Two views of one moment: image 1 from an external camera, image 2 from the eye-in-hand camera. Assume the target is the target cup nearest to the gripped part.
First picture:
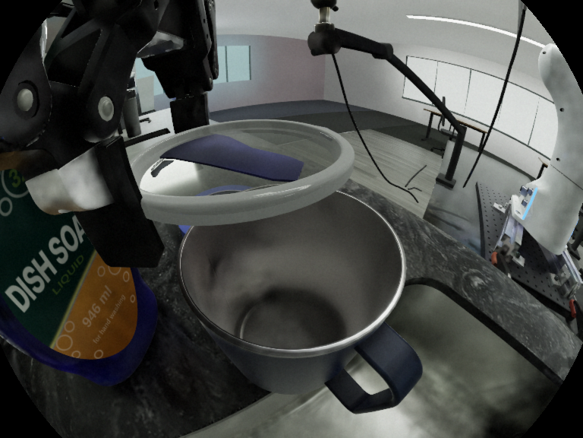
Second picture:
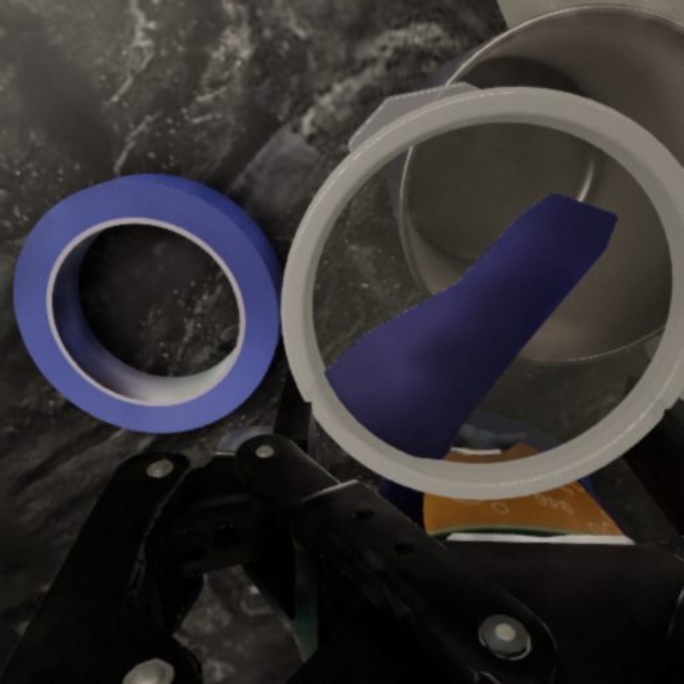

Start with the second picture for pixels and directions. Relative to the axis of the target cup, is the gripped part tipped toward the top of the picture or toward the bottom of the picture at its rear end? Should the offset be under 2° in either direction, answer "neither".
neither
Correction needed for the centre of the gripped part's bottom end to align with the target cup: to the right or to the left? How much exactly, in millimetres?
Right, 26.2 mm
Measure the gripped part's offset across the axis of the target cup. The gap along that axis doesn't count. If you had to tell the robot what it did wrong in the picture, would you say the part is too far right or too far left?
I'd say it's too far left.
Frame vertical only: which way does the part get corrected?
Toward the top
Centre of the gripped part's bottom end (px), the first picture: x=232, y=156
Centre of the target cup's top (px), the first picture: x=291, y=237
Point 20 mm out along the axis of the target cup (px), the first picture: x=292, y=190
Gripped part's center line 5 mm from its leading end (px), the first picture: x=231, y=145
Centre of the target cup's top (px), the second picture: x=576, y=204
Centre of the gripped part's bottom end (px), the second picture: x=480, y=316
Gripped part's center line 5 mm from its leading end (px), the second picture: x=484, y=323
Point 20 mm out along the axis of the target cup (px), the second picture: x=606, y=218
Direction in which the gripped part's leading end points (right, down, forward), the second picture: [0.03, -0.36, 0.93]
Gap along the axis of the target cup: 23.4 mm
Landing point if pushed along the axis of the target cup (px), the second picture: x=464, y=287
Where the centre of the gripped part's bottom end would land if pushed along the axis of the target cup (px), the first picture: x=239, y=203
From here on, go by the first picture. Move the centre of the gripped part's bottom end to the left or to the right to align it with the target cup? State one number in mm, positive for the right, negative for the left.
20.7
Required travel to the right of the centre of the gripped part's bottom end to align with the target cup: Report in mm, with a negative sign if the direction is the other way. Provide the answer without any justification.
20.7
